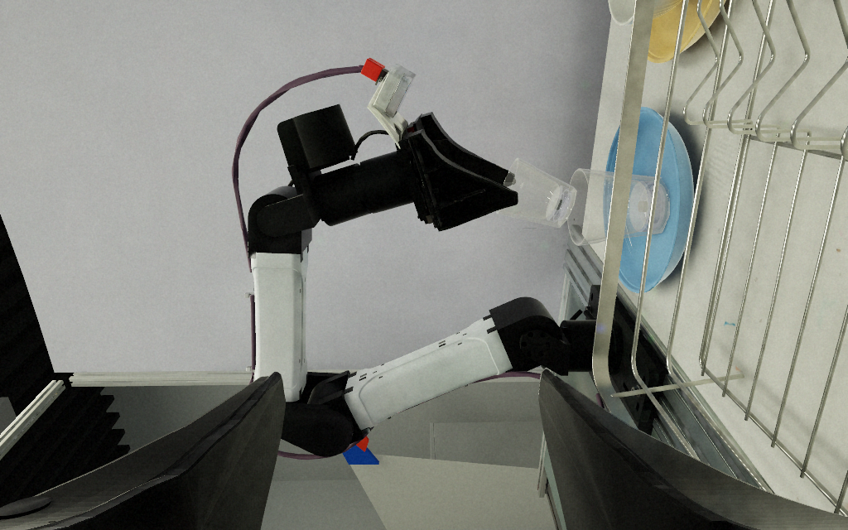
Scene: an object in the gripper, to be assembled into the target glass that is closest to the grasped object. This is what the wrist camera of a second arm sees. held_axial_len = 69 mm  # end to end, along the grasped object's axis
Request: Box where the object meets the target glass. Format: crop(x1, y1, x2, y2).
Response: crop(450, 140, 610, 300)
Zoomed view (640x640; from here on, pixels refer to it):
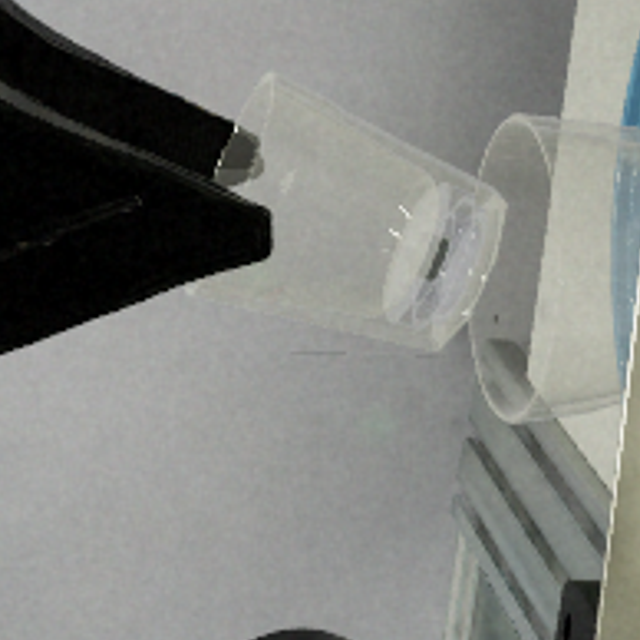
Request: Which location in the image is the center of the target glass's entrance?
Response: (510, 269)
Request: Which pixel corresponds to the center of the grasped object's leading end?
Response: (467, 270)
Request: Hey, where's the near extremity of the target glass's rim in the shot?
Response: (557, 269)
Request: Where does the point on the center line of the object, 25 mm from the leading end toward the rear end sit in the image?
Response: (380, 239)
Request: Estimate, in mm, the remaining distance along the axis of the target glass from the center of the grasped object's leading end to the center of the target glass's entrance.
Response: 11.2 mm
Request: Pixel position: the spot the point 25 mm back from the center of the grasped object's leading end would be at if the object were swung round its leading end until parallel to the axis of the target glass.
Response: (374, 271)
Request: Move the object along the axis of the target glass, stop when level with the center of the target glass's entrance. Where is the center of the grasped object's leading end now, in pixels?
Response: (509, 270)
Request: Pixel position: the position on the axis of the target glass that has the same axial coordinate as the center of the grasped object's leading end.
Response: (469, 270)
